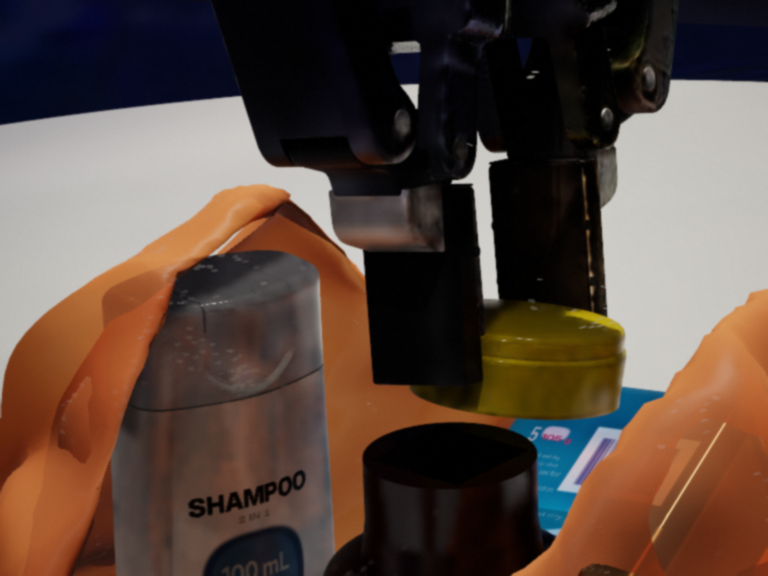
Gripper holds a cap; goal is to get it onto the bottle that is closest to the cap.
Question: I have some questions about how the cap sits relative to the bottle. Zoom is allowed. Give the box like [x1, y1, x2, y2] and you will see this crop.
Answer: [280, 116, 740, 576]
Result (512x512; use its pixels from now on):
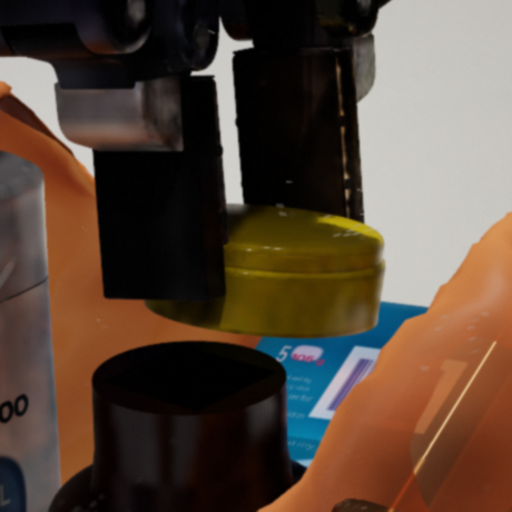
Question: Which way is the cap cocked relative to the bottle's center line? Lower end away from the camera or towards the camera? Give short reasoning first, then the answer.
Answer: If it were straight, the cap would be seen about 69° from end-on
It's seen about 78° from end-on
Its tail end leans 78 - 69 = 9° away from the camera, so its lower end points towards the camera
So: Towards
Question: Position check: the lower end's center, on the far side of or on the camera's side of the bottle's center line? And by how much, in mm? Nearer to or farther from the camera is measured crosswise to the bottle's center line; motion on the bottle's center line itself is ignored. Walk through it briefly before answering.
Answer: Lower end at [260, 311], bottle at [189, 377]
Gap along the axis ≈ 6.9 mm
Pushed straight on, it lands at [261, 348]
Its miss has a component of 26.9 px away from the camera
Scale that way ≈ 2.25 px/mm
Offset = 26.9 / 2.25 = 12.0 mm
So: 12.0 mm to the far side
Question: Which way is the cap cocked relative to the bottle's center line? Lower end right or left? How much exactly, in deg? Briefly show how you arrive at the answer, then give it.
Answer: Lower end at [260, 311]
10 mm back along its center line: [265, 253]
If it were straight, that would be at [259, 256]
The difference has a component of 6.3 px right
At about 5.9 px/mm, that's 6.3 / 5.9 = 1.1 mm
Its tail end leans asin(1.1 / 10) = 6° that way, so its lower end points left
So: 6° left
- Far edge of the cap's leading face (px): [257, 287]
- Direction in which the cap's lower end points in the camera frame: [-0.08, 0.98, 0.18]
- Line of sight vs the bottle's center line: 67°
